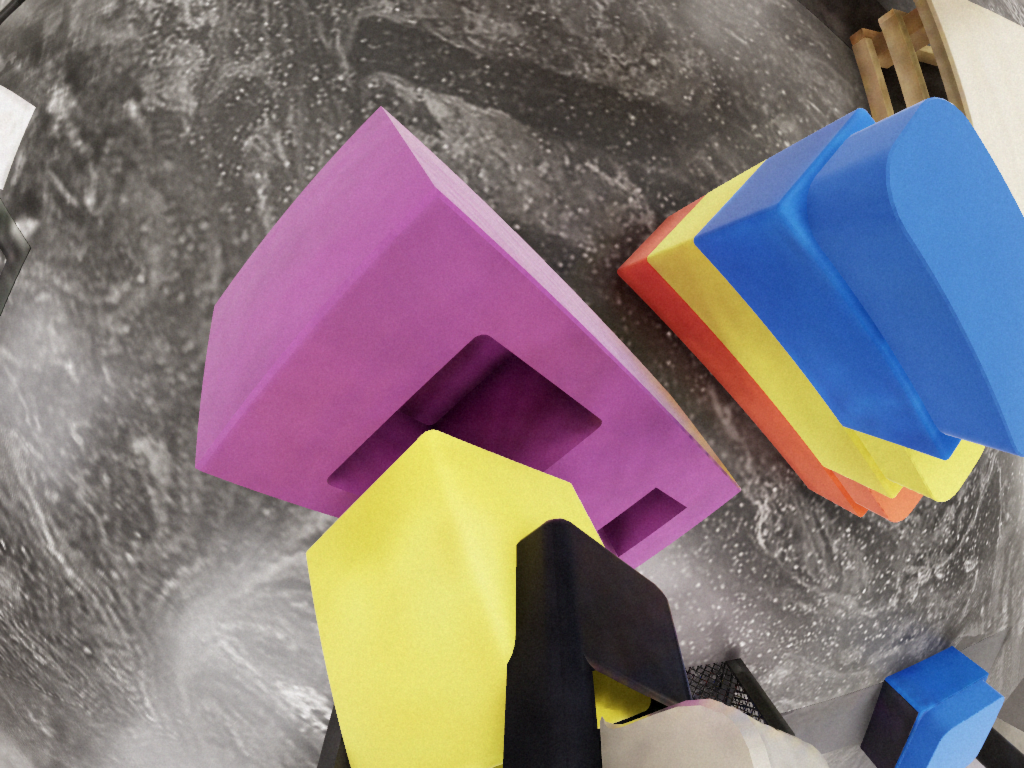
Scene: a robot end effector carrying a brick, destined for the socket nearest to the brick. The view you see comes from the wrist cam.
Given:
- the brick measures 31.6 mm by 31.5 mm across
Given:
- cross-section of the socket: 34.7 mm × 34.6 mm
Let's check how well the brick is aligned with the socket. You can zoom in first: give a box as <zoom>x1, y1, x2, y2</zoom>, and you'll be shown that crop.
<zoom>160, 158, 770, 768</zoom>
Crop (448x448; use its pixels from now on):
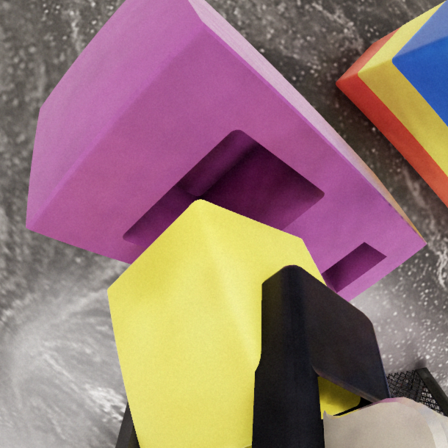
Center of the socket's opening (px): [230, 216]
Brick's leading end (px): [206, 266]
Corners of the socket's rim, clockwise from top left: [119, 238], [236, 126], [326, 194], [226, 273]
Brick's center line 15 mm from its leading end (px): [228, 329]
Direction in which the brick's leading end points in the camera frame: [-0.35, -0.66, 0.66]
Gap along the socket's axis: 8.9 mm
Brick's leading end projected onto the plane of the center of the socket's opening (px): [196, 233]
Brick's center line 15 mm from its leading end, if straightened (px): [229, 329]

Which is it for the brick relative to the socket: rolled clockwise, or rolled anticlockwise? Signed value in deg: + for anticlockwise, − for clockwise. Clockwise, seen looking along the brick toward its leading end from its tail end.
4

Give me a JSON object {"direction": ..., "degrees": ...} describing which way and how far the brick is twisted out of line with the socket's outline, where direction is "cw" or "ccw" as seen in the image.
{"direction": "ccw", "degrees": 4}

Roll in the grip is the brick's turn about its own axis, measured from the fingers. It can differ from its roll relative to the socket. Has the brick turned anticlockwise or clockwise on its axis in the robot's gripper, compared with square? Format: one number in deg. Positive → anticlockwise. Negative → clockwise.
0

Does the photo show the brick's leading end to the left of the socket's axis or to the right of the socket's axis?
Left

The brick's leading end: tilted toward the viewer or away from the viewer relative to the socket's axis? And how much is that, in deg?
0°

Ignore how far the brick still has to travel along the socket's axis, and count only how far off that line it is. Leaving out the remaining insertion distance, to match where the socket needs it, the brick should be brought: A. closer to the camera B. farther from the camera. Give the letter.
A

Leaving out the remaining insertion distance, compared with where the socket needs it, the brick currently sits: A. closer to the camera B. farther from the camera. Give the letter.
B

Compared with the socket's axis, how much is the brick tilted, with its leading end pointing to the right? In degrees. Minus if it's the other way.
0

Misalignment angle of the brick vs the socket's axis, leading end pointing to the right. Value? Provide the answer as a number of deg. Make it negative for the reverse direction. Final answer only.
0
